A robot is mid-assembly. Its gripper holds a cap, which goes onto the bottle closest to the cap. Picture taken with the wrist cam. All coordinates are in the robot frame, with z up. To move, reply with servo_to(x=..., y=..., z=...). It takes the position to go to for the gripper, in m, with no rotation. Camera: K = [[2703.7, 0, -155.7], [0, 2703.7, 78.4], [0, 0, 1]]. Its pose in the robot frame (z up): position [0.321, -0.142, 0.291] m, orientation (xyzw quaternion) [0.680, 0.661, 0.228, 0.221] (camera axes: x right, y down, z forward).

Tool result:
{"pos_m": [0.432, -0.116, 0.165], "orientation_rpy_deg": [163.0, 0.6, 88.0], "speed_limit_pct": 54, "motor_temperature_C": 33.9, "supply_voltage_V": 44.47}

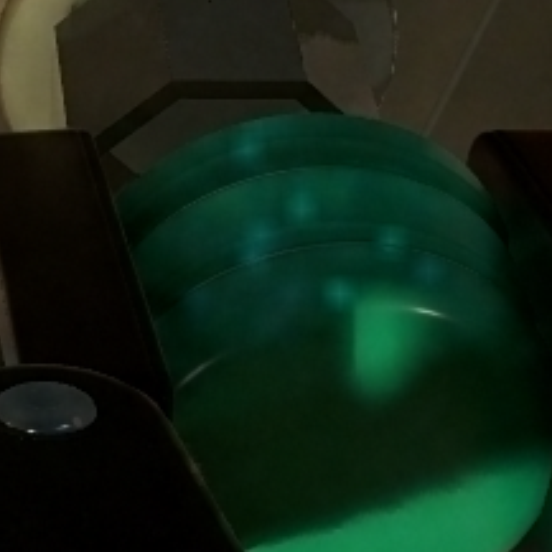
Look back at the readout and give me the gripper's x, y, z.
[0.432, -0.116, 0.165]

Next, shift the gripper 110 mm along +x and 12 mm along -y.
servo_to(x=0.542, y=-0.128, z=0.165)
